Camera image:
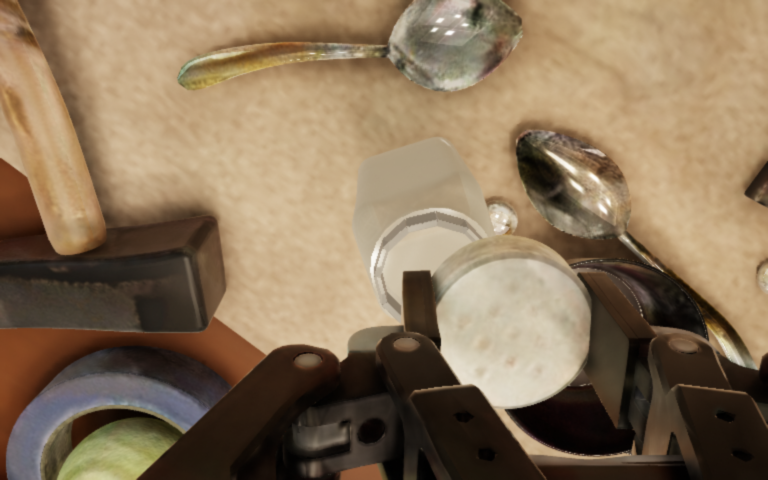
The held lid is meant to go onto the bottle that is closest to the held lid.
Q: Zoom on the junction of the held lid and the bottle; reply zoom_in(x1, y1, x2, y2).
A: zoom_in(350, 80, 730, 460)
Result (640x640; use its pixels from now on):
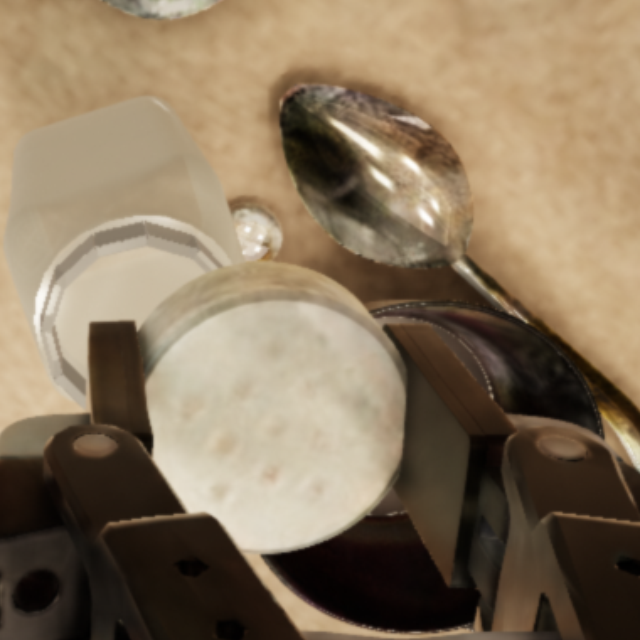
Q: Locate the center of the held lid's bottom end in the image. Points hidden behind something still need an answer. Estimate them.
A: [252, 385]
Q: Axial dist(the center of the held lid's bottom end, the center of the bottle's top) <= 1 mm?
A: No
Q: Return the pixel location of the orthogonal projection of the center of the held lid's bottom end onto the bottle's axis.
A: [153, 387]
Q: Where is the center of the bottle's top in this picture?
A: [143, 334]
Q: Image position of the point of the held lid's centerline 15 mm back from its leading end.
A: [271, 427]
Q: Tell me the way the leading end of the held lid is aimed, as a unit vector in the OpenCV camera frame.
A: [-0.01, -0.30, 0.95]
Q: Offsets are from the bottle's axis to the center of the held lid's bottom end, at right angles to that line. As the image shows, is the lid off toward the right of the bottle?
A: Yes
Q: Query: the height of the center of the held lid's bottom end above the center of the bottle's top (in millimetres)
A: 23 mm
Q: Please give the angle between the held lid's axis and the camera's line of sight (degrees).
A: 25°
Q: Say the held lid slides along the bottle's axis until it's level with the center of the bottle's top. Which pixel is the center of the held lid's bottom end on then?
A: [231, 332]
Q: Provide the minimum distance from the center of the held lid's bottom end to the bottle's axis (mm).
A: 15 mm
